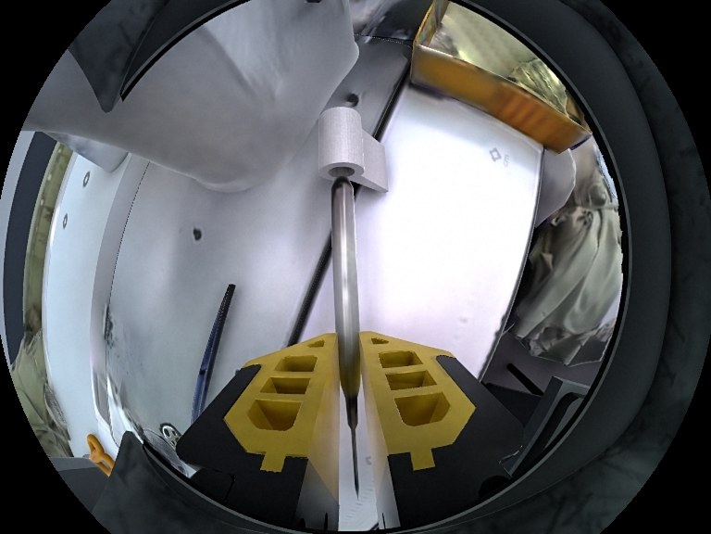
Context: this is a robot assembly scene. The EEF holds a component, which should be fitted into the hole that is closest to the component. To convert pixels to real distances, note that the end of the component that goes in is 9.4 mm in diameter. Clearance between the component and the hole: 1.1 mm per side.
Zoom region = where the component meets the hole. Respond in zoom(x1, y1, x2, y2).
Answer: zoom(270, 150, 390, 270)
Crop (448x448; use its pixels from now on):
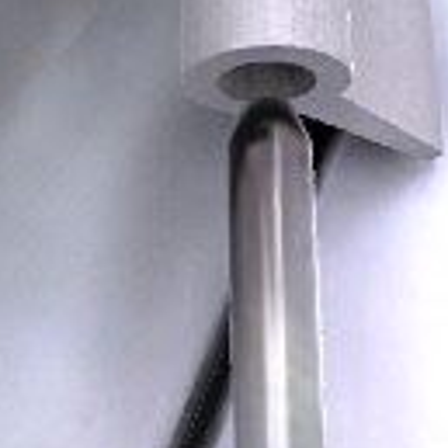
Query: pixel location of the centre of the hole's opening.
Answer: [266, 82]
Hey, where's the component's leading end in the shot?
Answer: [267, 108]
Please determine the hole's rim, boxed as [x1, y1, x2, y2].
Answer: [216, 61, 317, 102]
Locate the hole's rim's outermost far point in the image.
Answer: [267, 102]
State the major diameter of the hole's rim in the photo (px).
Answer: 101
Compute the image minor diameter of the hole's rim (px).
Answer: 41
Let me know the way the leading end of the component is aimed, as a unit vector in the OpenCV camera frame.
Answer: [-0.05, -0.99, 0.12]
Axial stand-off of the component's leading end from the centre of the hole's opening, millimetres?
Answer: 3 mm
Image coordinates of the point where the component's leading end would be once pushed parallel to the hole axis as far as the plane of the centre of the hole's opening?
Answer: [266, 82]
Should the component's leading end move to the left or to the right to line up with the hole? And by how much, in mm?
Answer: 0 mm
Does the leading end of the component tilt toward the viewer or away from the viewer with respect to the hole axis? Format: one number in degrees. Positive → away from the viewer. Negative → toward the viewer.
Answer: 5
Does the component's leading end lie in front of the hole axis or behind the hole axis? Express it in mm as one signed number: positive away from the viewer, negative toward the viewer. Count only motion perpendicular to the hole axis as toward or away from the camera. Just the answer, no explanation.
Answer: 0
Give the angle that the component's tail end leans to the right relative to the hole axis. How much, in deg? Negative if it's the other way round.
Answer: 0
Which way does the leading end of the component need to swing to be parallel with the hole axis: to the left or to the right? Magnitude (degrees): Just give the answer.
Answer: 0 degrees
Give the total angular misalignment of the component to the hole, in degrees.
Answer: 5
